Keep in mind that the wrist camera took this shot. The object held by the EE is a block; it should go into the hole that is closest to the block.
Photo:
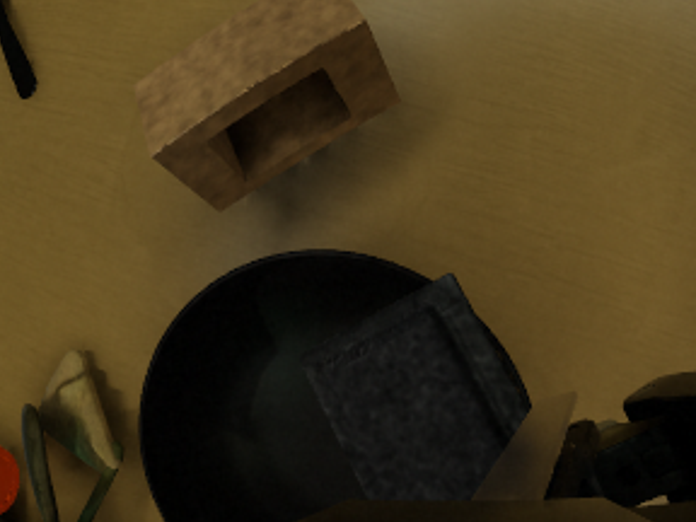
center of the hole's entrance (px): [281, 127]
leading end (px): [383, 321]
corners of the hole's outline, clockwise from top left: [204, 142], [323, 66], [352, 116], [246, 182]
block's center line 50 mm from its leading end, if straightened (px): [462, 469]
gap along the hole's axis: 93 mm

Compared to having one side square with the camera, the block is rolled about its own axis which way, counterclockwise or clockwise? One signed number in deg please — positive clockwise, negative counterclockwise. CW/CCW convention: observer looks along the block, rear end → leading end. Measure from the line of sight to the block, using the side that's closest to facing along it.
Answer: -7
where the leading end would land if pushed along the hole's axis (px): [280, 117]
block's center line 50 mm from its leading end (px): [461, 470]

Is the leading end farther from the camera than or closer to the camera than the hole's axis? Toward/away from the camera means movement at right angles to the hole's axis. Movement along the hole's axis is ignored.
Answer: closer

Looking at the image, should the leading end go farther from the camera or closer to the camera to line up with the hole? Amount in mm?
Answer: farther, 6 mm
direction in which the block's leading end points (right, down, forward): [-0.46, -0.86, 0.21]

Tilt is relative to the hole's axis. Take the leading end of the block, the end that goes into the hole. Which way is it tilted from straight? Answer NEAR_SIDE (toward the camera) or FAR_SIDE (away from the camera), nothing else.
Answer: NEAR_SIDE

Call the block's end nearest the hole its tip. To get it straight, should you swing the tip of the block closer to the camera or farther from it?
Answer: farther
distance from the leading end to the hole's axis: 6 mm
